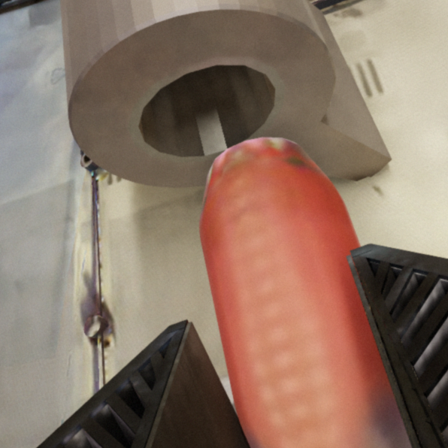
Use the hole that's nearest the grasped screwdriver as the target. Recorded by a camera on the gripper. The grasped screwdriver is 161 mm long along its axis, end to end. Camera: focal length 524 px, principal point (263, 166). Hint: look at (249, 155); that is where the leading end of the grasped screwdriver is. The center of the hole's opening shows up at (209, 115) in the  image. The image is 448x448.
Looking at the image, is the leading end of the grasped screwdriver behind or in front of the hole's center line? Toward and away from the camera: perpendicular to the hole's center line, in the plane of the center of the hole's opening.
In front
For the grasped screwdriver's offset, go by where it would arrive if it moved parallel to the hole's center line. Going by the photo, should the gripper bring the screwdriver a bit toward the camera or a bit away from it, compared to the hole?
A bit away from the camera, 1 mm.
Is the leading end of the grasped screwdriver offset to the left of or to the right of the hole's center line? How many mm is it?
Right, 5 mm
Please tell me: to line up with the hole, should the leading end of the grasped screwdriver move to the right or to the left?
Left
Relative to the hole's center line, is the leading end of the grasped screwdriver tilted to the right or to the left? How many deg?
0°
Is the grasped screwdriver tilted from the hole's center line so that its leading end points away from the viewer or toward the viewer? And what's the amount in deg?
Toward, 4°
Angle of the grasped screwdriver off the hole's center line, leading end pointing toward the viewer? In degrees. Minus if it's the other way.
4
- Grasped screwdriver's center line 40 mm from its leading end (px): (326, 414)
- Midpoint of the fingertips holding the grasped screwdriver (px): (305, 379)
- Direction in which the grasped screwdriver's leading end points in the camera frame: [-0.26, -0.85, 0.46]
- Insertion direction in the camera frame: [-0.25, -0.81, 0.53]
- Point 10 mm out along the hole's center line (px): (221, 160)
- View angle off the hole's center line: 51°
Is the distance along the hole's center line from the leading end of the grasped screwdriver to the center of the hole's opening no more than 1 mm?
No
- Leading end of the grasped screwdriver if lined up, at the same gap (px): (222, 165)
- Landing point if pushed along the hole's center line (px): (234, 106)
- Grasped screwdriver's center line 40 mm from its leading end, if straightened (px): (325, 413)
